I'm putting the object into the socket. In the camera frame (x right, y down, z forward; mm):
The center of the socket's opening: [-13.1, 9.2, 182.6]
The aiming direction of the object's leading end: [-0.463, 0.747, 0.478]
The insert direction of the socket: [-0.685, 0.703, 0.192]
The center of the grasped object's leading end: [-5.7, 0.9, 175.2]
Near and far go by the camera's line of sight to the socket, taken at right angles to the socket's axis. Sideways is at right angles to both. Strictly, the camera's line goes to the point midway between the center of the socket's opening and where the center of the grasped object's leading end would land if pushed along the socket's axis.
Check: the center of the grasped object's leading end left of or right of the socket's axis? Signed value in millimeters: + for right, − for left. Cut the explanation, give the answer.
-0.6

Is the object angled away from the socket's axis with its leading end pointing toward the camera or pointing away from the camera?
Away

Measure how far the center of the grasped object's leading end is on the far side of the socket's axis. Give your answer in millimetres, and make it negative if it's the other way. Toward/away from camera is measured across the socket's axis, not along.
-5.1

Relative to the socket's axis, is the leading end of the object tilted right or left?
Right
